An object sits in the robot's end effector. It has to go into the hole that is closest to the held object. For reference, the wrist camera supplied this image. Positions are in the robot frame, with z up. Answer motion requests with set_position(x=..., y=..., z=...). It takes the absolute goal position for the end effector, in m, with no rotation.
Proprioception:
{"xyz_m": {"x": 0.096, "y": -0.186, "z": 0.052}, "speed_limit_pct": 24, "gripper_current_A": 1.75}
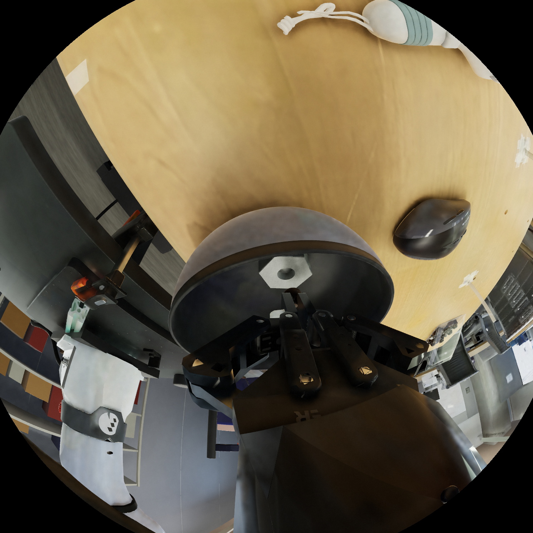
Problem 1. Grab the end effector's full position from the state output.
{"x": 0.096, "y": -0.186, "z": 0.052}
